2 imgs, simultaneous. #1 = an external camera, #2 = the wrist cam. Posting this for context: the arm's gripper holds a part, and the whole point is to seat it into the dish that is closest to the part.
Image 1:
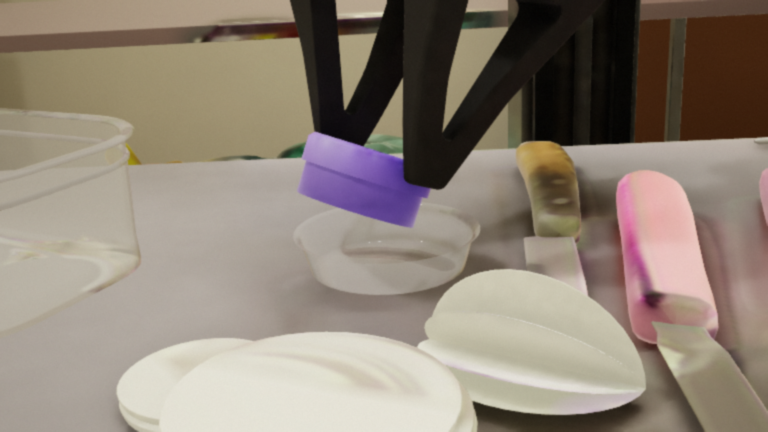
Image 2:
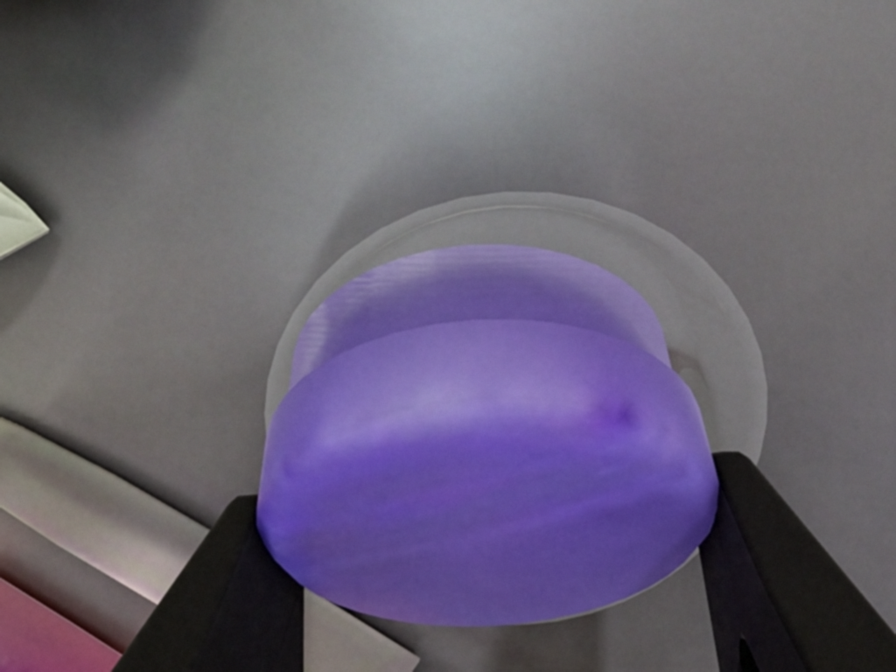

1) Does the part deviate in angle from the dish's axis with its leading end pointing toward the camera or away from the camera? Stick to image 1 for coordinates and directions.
Toward
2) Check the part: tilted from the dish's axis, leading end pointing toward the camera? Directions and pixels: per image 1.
Yes
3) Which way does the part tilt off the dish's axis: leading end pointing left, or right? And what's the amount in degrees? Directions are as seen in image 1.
20° left
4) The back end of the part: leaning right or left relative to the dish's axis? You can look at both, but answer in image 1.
Right
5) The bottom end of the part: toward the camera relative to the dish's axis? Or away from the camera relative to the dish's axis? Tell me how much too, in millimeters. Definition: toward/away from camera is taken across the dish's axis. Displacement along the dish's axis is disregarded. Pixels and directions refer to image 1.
11.0 mm toward
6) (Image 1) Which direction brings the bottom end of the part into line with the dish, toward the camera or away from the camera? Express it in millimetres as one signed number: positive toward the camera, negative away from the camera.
-11.0
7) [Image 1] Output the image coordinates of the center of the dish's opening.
(386, 230)
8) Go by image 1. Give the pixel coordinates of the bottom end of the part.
(355, 209)
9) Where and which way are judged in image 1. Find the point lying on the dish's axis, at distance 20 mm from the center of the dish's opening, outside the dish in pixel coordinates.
(383, 170)
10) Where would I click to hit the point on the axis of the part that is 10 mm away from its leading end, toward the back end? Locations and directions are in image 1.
(364, 177)
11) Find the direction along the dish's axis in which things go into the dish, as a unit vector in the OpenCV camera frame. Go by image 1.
[0.05, 0.95, 0.31]
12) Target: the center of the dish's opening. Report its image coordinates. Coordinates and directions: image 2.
(514, 434)
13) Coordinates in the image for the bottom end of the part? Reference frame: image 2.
(478, 375)
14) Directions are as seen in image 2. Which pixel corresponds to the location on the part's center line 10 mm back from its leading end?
(483, 460)
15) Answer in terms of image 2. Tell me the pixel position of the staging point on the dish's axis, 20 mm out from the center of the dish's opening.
(526, 539)
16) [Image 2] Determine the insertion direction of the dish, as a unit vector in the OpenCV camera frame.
[0.01, -0.42, 0.91]
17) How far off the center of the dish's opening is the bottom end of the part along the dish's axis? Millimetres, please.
11.3 mm
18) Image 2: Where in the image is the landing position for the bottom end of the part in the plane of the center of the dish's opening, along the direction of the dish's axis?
(476, 330)
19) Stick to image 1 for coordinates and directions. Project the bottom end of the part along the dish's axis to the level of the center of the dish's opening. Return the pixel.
(357, 243)
